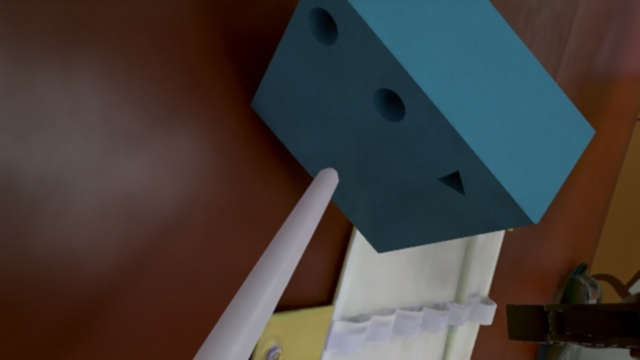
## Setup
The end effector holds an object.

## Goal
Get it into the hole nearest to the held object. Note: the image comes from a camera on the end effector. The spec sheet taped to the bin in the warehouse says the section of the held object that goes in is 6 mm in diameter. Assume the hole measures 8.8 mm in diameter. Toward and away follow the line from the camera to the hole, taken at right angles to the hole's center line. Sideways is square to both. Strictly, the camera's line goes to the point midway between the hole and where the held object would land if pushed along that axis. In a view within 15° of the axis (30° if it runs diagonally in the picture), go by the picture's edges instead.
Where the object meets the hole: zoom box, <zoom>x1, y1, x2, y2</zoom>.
<zoom>180, 20, 470, 310</zoom>
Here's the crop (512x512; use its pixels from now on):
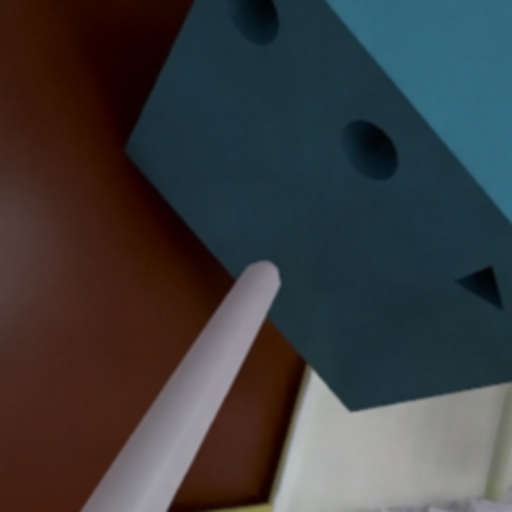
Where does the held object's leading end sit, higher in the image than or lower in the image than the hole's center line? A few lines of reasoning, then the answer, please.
Leading end at (268, 268), hole at (368, 151)
Gap along the axis ≈ 21.6 mm
Pushed straight in, it lands at (374, 172)
Its miss has a component of 19.6 px toward the bottom of the picture
Scale that way ≈ 7.66 px/mm
Offset = 19.6 / 7.66 = 2.6 mm
Answer: lower
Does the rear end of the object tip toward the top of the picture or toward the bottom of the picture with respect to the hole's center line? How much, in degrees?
down, 14 deg
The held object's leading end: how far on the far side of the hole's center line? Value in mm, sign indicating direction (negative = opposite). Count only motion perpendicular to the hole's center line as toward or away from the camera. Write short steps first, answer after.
Leading end at (268, 268), hole at (368, 151)
Gap along the axis ≈ 21.6 mm
Pushed straight in, it lands at (374, 172)
Its miss has a component of 10.0 px further from the camera
Scale that way ≈ 5.16 px/mm
Offset = 10.0 / 5.16 = 1.9 mm
Answer: 1.9
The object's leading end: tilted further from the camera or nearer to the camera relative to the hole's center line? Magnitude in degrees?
further, 9 deg
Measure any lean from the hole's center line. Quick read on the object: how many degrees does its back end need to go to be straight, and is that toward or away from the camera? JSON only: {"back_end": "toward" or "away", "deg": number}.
{"back_end": "away", "deg": 9}
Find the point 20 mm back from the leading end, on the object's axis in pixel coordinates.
(187, 406)
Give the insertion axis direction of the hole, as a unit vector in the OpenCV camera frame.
[0.66, -0.60, 0.45]
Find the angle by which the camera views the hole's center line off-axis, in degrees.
49 deg
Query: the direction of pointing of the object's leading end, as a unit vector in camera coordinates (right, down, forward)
[0.43, -0.71, 0.56]
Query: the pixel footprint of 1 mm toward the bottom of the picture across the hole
7.7
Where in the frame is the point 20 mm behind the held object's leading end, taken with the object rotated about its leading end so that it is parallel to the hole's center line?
(144, 381)
